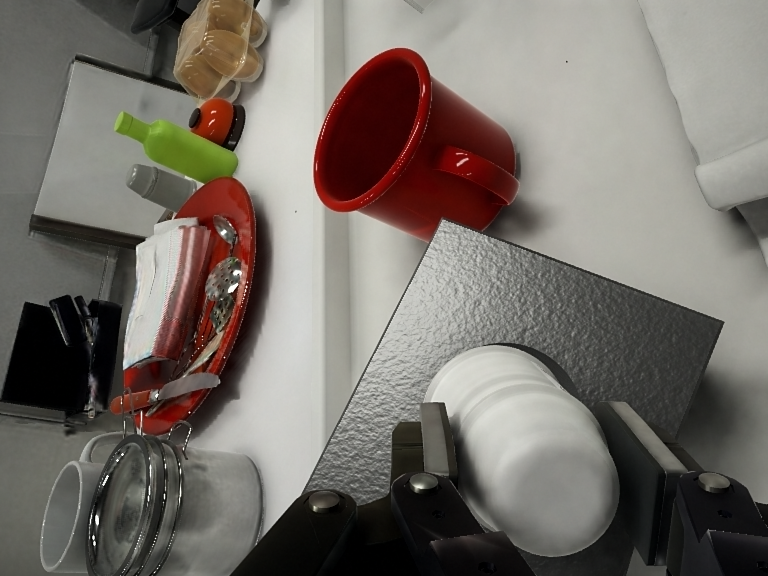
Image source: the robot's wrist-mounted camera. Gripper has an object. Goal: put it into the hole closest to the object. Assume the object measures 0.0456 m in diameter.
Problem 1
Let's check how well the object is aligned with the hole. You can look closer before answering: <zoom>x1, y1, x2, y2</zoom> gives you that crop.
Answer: <zoom>290, 186, 680, 576</zoom>
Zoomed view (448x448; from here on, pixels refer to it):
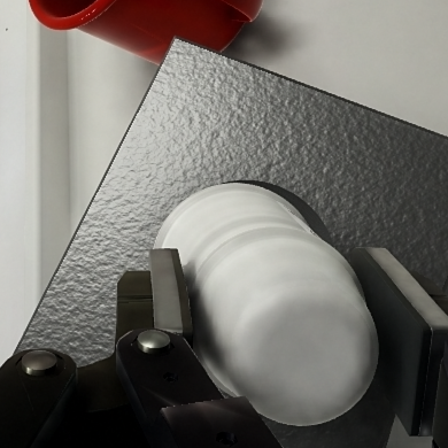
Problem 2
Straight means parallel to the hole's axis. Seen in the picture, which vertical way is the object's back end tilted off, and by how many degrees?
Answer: Down, 20°
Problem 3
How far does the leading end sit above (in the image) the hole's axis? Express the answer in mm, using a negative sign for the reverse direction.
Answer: -1.0
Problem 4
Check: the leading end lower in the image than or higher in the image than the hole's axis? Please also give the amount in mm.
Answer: 1.0 mm lower
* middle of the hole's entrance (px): (245, 265)
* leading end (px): (234, 265)
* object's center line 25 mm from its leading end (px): (251, 288)
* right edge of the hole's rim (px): (337, 262)
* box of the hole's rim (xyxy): [159, 180, 337, 357]
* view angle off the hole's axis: 8°
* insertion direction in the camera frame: [0.24, 0.31, 0.92]
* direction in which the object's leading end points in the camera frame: [0.01, -0.02, 1.00]
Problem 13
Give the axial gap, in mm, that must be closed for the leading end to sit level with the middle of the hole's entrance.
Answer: Hard to tell when looking along the axis: roughly 5 to 28 mm. A side view would settle it.
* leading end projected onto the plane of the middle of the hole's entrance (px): (236, 269)
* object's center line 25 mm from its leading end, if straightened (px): (225, 252)
